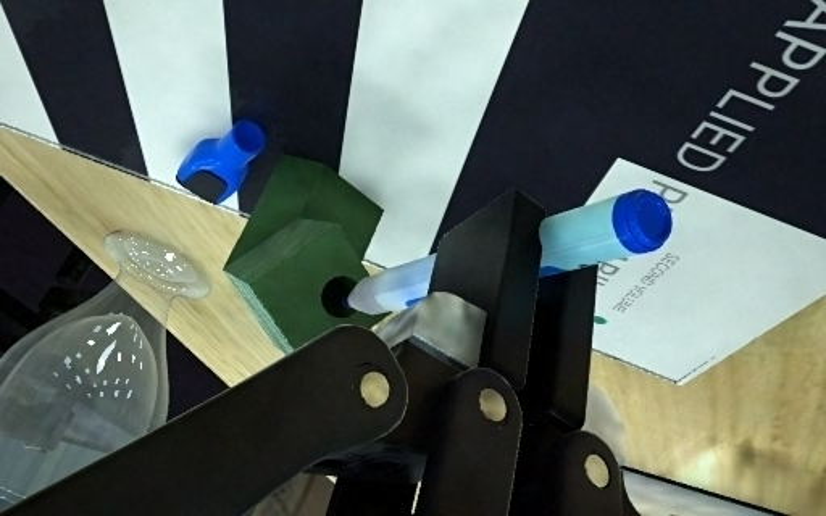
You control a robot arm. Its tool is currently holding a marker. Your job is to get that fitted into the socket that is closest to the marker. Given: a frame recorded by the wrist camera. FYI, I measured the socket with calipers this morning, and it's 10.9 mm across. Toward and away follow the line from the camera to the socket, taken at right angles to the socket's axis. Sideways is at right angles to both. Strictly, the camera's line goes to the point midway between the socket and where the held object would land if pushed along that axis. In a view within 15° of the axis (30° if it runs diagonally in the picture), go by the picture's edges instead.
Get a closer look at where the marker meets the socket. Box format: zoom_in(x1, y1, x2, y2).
zoom_in(260, 210, 430, 380)
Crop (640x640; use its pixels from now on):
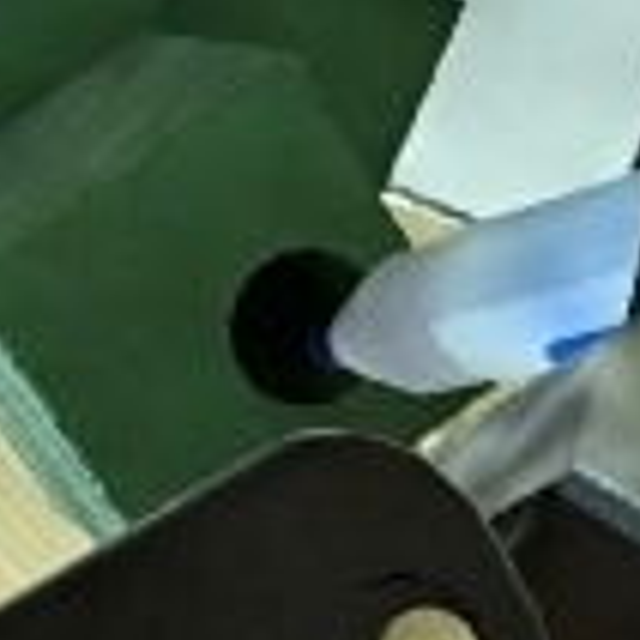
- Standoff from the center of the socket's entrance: 11.2 mm
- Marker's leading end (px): (319, 348)
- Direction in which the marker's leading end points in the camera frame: [-0.53, 0.17, 0.83]
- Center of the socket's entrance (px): (307, 327)
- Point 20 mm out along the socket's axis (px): (399, 366)
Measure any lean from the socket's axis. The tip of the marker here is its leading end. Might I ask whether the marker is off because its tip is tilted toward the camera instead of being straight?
Yes
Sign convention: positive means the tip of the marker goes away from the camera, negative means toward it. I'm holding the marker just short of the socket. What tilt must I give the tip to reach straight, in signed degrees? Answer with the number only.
5
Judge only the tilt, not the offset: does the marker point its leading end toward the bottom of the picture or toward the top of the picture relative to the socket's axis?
Down
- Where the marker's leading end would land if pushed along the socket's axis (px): (271, 327)
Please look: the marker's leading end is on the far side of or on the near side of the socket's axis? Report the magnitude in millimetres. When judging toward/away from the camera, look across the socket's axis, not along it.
Near side, 2.4 mm
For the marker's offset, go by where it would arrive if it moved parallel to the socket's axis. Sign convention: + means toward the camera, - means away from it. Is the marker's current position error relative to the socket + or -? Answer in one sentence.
The error is +.
